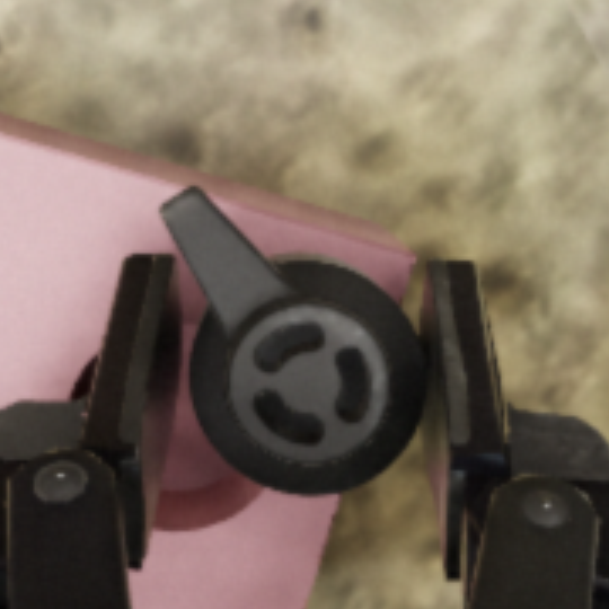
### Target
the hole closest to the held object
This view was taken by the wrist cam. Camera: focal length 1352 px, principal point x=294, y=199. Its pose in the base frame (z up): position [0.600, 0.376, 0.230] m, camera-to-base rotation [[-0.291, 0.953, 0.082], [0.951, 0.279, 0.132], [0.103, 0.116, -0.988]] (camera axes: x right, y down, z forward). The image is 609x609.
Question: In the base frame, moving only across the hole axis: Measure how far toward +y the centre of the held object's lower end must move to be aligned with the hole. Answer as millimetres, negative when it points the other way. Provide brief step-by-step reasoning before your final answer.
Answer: Move to the right ≈ -20.4 mm, along [-0.50, 0.87, 0.00]
Move further from the camera ≈ 6.6 mm, along [0.87, 0.50, 0.00]
y: -20.4 × 0.87 + 6.6 × 0.5 = -14.4 mm
Answer: -14.4
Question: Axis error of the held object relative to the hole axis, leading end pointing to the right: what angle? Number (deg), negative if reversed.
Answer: 2
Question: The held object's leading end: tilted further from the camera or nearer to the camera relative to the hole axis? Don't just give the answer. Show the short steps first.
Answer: If it were straight, the held object would be seen about 15° from end-on
It's seen about 6° from end-on
Its back end leans 15 - 6 = 9° nearer to the camera, so its leading end points further from the camera
Answer: further
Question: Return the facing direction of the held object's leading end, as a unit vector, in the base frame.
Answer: [0.11, 0.10, -0.99]
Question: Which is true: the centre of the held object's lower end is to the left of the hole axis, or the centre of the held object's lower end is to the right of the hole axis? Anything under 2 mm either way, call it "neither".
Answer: right
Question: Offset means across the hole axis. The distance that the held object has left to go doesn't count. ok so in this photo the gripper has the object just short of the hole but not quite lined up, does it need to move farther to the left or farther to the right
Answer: farther to the left
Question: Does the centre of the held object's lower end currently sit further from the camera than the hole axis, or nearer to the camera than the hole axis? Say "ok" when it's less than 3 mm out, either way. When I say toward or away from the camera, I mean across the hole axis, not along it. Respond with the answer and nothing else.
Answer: nearer
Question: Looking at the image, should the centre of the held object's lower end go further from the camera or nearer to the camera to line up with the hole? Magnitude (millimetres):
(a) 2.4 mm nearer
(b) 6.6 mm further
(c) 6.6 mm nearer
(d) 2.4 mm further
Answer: b
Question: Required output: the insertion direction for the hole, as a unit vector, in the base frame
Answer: [0.00, 0.00, -1.00]
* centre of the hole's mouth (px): x=176, y=427
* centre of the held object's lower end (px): x=302, y=356
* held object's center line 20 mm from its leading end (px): x=309, y=371
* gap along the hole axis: 3.3 mm
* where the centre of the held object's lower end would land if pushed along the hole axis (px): x=300, y=351
